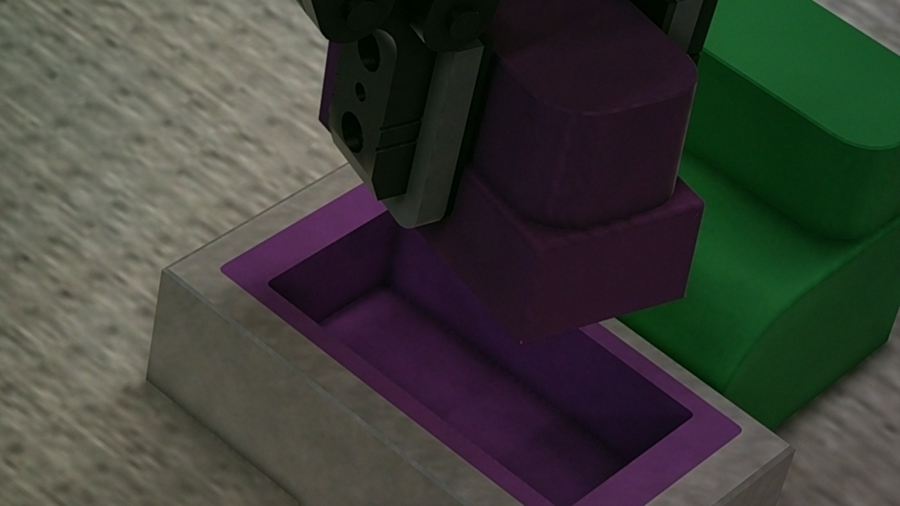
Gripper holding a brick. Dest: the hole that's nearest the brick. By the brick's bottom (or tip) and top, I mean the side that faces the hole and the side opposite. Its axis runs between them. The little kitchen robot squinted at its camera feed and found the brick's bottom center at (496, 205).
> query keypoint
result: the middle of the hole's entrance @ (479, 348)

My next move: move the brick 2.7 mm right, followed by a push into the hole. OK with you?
Not yet. Swing the brick's top 3 deg right and 4 deg closer to the camera, pivoting on its bottom. Twist it 17 deg counterclockwise, as seen from its top. Then make that move, and slide it straight in.
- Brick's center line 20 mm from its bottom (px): (514, 101)
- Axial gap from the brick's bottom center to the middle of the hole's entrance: 31.3 mm
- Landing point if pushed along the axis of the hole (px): (462, 346)
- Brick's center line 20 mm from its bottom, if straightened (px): (520, 108)
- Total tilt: 5 deg
